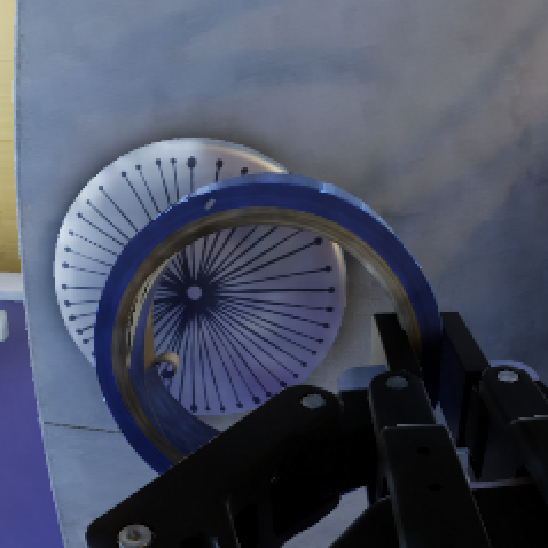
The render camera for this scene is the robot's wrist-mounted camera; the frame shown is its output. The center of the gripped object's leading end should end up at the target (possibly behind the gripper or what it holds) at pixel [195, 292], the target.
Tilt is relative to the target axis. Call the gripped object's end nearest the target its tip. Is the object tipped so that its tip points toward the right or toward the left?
Its tip points toward the right.
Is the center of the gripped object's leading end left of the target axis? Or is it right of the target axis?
right
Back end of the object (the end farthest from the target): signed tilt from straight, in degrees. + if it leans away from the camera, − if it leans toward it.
-5.8°
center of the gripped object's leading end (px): [270, 333]
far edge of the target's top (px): [174, 413]
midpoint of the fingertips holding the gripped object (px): [414, 343]
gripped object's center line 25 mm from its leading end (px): [266, 367]
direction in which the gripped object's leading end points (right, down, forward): [0.00, -0.24, 0.97]
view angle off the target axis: 24.8 degrees
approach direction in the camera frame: [-0.01, -0.35, 0.94]
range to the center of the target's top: 20.8 cm
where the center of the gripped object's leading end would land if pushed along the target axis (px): [272, 294]
